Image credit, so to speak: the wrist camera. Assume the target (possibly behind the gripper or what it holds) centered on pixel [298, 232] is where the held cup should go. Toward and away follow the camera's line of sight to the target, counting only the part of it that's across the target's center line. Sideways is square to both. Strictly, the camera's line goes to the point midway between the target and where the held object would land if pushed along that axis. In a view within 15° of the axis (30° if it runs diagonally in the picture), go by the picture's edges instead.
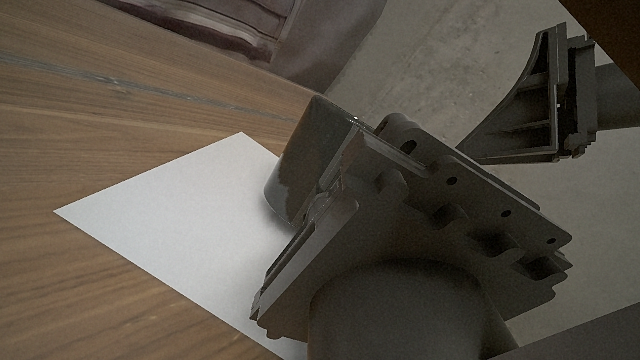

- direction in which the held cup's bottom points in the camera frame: [-0.50, 0.81, 0.31]
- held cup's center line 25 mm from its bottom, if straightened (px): (315, 190)
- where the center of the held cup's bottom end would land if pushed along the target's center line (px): (294, 218)
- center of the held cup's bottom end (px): (303, 206)
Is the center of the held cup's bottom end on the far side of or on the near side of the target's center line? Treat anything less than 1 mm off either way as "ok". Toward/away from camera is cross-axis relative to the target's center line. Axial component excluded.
far side
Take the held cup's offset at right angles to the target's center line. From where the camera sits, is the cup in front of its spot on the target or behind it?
behind
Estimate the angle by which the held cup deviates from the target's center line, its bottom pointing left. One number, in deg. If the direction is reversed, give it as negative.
-5
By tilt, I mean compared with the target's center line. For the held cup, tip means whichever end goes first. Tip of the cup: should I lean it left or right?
Left.
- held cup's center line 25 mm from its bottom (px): (314, 187)
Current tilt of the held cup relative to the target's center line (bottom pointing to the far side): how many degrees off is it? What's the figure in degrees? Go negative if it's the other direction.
-9
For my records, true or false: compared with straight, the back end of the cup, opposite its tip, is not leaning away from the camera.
False
